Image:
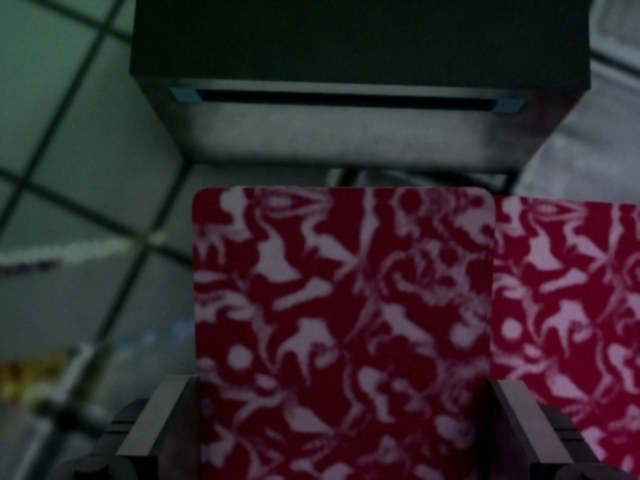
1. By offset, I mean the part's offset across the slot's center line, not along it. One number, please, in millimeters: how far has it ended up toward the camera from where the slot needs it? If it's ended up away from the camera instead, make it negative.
+2.1 mm
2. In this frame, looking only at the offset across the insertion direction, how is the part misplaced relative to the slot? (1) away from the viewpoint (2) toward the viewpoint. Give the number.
2
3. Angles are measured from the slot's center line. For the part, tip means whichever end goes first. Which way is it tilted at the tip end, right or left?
left
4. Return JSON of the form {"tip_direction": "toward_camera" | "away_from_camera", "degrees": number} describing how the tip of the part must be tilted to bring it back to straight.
{"tip_direction": "away_from_camera", "degrees": 20}
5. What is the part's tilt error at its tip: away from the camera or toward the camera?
The tip is off by 20° toward the camera.
